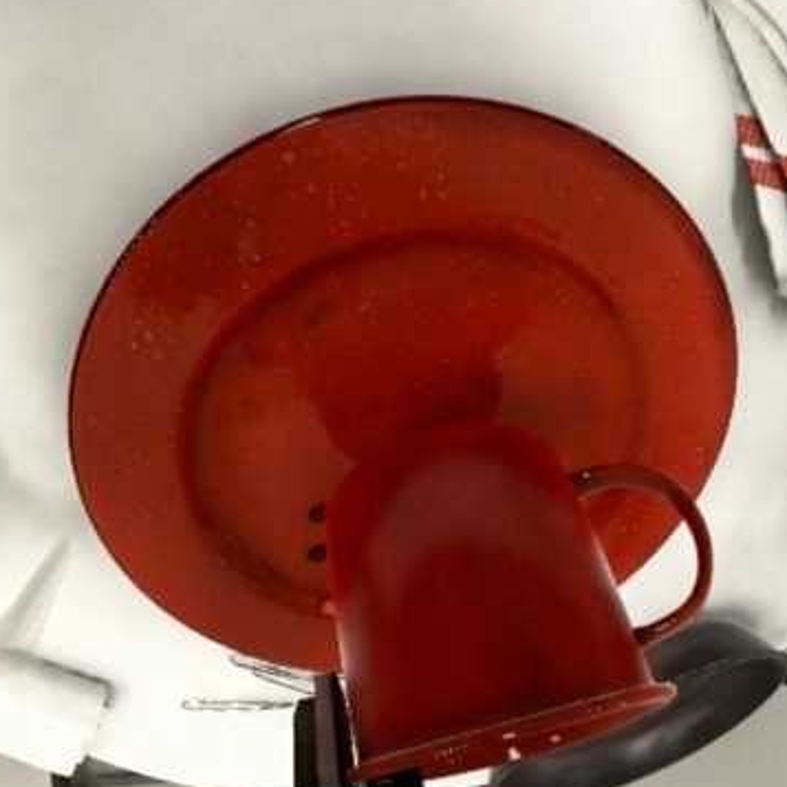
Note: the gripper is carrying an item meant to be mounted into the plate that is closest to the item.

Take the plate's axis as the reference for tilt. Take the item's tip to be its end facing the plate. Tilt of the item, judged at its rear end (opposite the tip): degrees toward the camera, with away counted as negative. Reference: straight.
-13°
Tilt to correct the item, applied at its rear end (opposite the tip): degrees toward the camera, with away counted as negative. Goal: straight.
13°
